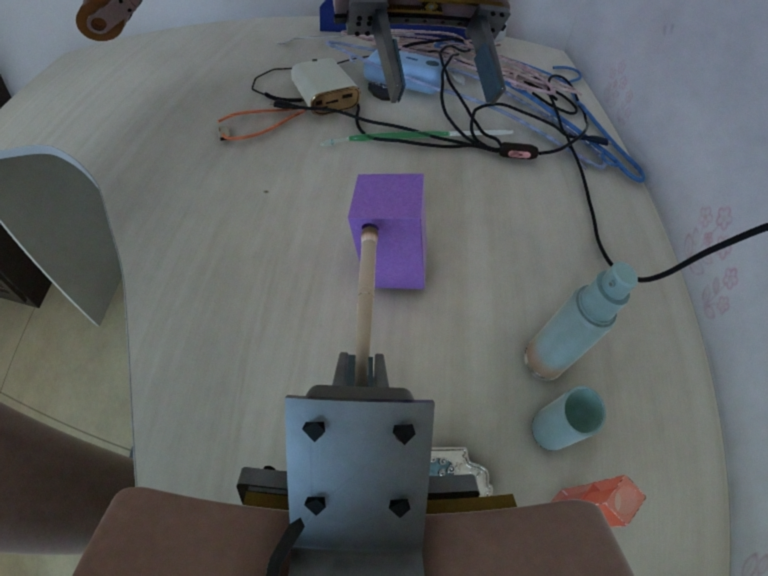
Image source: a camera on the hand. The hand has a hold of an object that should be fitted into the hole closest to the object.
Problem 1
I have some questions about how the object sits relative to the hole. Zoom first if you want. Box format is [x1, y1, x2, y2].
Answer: [320, 190, 420, 290]
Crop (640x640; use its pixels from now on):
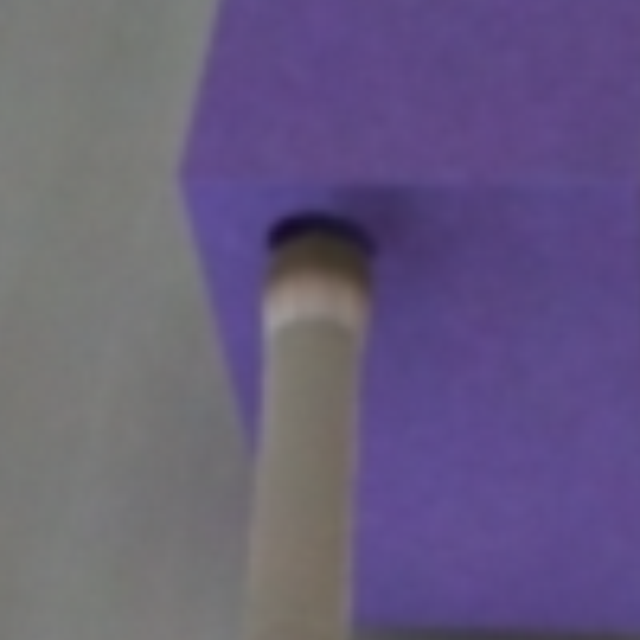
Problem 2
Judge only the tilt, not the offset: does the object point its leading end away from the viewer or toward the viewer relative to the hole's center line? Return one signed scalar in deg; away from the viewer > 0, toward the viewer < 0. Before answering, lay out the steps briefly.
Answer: Leading end at (320, 248)
30 mm back along its center line: (305, 490)
If it were straight, that would be at (276, 501)
The difference has a component of 14.4 px toward the viewer
At about 6.65 px/mm, that's 14.4 / 6.65 = 2.2 mm
Its tail end leans asin(2.2 / 30) = 4° that way, so its leading end points away from the viewer
So: 4
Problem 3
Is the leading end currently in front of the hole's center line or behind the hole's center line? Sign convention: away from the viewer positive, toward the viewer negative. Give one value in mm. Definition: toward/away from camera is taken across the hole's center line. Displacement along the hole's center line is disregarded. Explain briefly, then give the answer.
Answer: Leading end at (320, 248), hole at (321, 245)
Gap along the axis ≈ 6.2 mm
Pushed straight in, it lands at (328, 200)
Its miss has a component of 44.7 px toward the viewer
Scale that way ≈ 6.82 px/mm
Offset = 44.7 / 6.82 = 6.6 mm
So: -6.6
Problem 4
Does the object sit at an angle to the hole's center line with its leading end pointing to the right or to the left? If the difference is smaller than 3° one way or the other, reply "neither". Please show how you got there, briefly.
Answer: Leading end at (320, 248)
30 mm back along its center line: (305, 490)
If it were straight, that would be at (276, 501)
The difference has a component of 26.3 px to the right
At about 11.43 px/mm, that's 26.3 / 11.43 = 2.3 mm
Its tail end leans asin(2.3 / 30) = 4° that way, so its leading end points to the left
So: left
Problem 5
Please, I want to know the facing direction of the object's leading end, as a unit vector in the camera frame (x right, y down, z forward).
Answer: [0.02, -0.80, 0.60]
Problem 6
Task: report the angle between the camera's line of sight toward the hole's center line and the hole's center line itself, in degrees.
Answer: 49°
